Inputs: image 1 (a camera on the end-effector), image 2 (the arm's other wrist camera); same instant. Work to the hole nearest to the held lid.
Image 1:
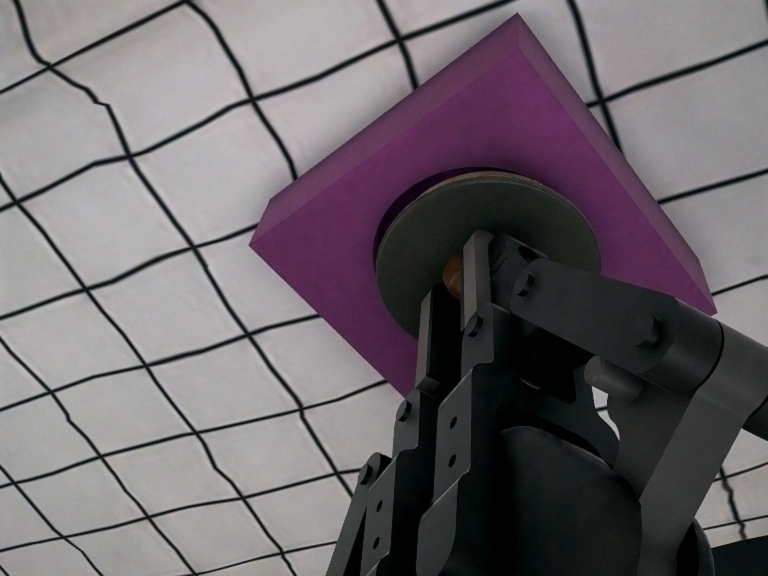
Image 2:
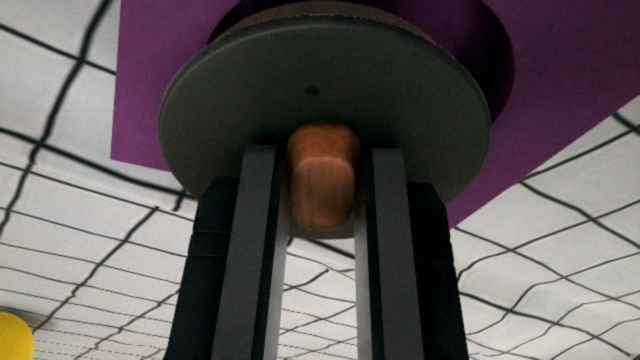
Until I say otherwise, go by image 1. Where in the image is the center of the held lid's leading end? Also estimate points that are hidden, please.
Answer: (485, 251)
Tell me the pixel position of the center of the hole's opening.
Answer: (477, 262)
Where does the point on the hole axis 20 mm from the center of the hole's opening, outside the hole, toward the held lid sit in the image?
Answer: (475, 303)
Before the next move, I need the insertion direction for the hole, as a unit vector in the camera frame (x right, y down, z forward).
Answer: [0.12, -0.57, 0.81]
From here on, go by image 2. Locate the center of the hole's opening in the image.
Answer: (354, 98)
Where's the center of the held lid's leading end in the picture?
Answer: (324, 114)
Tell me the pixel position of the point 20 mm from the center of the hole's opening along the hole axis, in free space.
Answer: (355, 182)
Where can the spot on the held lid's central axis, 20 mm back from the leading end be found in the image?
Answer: (322, 196)
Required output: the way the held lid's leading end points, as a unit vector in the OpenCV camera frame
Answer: [0.02, -0.80, 0.60]
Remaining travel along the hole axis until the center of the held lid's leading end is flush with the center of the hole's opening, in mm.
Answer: 3.3 mm
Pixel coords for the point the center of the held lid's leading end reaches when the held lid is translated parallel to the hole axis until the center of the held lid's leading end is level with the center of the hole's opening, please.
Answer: (324, 101)
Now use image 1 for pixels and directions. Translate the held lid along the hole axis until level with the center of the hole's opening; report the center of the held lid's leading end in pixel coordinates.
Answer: (485, 245)
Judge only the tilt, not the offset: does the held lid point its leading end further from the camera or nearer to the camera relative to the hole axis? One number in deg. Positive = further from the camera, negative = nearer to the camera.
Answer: -3
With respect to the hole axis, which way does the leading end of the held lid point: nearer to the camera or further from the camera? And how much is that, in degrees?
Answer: nearer, 3 degrees
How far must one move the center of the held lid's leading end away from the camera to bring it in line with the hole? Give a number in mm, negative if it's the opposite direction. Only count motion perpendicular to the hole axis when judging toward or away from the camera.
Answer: 5.8
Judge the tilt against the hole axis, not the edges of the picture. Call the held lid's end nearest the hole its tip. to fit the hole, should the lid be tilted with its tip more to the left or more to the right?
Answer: right
